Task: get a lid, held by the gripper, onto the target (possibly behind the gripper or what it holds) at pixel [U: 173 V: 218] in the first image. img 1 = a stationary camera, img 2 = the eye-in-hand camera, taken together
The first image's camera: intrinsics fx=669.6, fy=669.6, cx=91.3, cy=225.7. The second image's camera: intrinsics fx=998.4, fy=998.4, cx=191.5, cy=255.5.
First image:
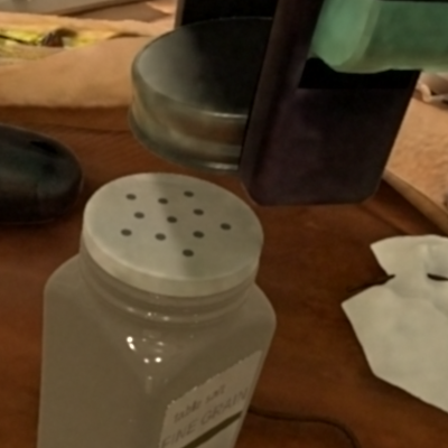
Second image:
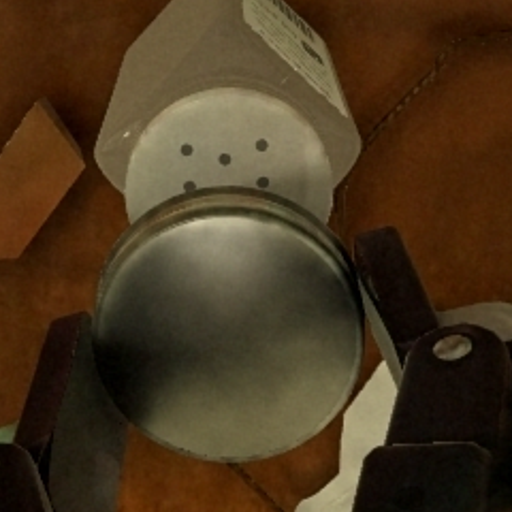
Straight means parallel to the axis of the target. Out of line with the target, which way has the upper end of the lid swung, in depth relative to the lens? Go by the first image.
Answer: Toward the lens
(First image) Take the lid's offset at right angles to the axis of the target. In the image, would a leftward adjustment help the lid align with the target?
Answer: Yes
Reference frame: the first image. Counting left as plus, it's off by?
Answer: -9.9 mm
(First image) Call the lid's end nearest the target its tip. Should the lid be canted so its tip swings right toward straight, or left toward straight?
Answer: Left
